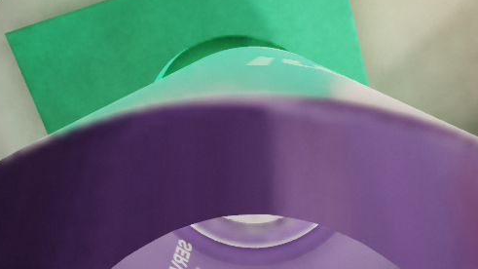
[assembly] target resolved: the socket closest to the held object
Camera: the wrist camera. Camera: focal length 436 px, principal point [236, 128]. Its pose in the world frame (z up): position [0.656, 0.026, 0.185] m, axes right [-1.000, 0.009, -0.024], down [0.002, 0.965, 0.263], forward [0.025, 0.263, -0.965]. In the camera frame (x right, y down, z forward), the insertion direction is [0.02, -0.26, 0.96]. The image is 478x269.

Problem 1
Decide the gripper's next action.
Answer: Tilt the held object's tail end 2.9° away from the camera, pivoting on its leading end. Shift the held object 6.1 mm left. Then push it straight in.
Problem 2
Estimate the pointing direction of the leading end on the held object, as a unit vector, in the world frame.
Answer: [-0.01, 0.05, -1.00]
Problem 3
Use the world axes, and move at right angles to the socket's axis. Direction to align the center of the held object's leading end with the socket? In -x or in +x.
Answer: +x
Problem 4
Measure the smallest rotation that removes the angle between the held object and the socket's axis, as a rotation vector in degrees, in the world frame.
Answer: [-3, -1, 0]
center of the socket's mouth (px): [235, 128]
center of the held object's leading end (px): [252, 153]
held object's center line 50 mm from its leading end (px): [253, 221]
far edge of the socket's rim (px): [233, 213]
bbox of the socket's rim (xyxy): [143, 34, 327, 213]
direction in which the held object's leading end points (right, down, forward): [0.03, -0.21, 0.98]
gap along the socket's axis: 29.5 mm
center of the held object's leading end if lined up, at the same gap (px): [232, 154]
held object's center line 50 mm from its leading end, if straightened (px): [256, 234]
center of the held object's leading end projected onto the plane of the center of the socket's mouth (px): [251, 128]
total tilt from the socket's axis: 3.0°
